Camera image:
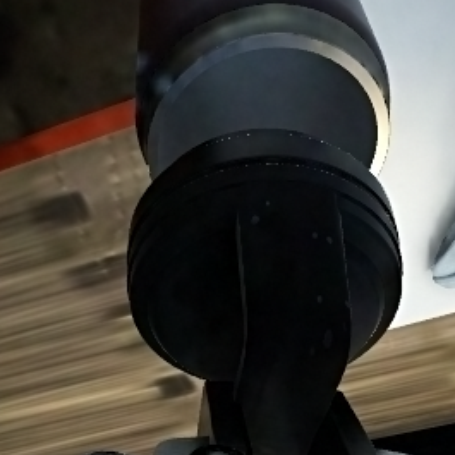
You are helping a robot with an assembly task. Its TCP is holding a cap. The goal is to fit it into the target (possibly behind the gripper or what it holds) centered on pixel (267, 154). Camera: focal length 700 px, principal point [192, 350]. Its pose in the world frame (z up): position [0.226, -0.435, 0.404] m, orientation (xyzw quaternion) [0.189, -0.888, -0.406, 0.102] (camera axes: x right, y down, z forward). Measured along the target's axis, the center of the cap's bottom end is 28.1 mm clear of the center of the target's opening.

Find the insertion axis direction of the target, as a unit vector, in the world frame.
[0.00, 0.00, -1.00]
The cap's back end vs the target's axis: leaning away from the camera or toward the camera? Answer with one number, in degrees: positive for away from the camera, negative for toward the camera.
1
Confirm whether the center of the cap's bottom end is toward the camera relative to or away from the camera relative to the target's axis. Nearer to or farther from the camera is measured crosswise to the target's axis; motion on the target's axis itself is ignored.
away
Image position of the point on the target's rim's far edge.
[278, 236]
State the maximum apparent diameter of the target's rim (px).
224 px
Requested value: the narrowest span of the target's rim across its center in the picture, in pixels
187 px
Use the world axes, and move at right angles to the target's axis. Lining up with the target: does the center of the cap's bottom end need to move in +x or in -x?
-x
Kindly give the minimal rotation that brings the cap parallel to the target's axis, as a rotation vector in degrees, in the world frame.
[2, -2, 0]
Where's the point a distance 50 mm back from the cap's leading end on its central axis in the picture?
[267, 357]
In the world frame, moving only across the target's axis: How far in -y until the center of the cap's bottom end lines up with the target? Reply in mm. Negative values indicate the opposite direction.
8.8
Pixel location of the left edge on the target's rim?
[160, 174]
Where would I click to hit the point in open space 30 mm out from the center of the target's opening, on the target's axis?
[277, 213]
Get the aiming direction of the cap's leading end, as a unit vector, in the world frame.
[-0.03, -0.03, -1.00]
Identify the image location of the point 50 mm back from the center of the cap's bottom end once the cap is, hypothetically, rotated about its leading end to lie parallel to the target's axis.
[275, 355]
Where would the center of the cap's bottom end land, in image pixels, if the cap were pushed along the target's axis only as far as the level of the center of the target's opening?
[250, 173]
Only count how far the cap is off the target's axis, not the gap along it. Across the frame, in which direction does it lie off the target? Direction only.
left
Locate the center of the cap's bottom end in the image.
[258, 229]
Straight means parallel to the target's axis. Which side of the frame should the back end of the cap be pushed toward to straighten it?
Right
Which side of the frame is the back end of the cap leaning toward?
Left
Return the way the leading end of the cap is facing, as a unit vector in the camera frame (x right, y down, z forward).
[0.01, -0.77, 0.64]
